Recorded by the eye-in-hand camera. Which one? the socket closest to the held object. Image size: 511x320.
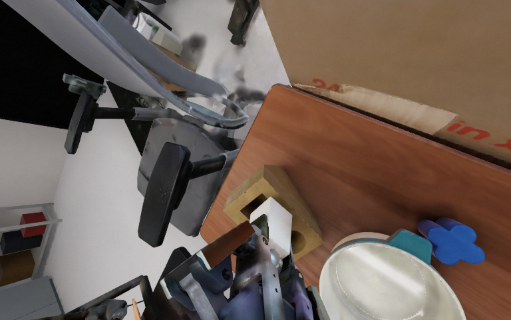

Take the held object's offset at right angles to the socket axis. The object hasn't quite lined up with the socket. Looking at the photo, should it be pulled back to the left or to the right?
It should be pulled back to the left.
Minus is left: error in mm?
12 mm
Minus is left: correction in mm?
-12 mm
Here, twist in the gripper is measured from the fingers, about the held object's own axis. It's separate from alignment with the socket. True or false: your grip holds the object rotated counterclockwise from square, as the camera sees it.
True
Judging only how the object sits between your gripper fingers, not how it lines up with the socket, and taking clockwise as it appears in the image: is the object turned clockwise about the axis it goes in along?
No
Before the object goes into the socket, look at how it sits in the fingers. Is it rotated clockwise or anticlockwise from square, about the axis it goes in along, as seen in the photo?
It's rotated anticlockwise from square.
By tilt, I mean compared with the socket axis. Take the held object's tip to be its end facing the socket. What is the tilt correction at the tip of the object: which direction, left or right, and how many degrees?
Left, 3.4°
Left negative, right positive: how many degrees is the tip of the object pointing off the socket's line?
3.4°
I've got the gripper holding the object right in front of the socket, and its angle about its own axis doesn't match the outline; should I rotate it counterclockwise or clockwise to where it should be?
Rotate it 5.1° clockwise.
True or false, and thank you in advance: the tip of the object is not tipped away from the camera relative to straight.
True
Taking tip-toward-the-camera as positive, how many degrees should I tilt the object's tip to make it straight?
-2.9 degrees
